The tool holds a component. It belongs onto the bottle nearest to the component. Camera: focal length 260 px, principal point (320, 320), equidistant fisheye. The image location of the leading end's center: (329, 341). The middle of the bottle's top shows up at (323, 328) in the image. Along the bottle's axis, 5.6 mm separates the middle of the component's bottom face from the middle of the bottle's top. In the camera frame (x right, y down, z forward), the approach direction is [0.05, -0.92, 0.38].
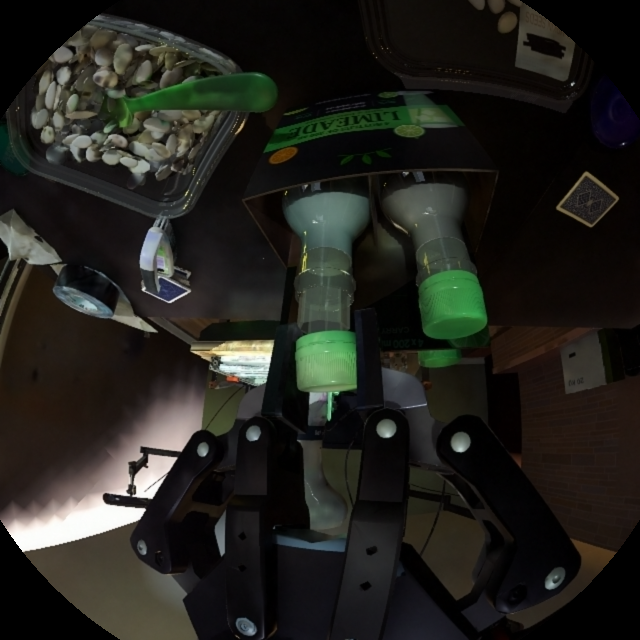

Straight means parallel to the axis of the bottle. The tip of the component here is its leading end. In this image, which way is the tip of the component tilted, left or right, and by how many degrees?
Left, 5.8 degrees
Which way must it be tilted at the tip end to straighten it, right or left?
right
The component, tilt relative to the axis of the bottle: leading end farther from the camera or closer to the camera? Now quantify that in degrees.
Closer, 0.7°
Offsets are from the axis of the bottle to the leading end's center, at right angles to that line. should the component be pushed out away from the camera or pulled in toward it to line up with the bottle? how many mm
pushed out away from the camera, 1.8 mm
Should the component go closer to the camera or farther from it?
Farther
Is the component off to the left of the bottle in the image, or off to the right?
It's off to the right.
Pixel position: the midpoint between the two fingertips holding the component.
(331, 332)
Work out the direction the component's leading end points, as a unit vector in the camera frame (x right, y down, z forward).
[-0.05, -0.93, 0.37]
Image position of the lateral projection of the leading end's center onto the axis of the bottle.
(322, 342)
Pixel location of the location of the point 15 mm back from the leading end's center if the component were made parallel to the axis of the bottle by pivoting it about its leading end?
(327, 381)
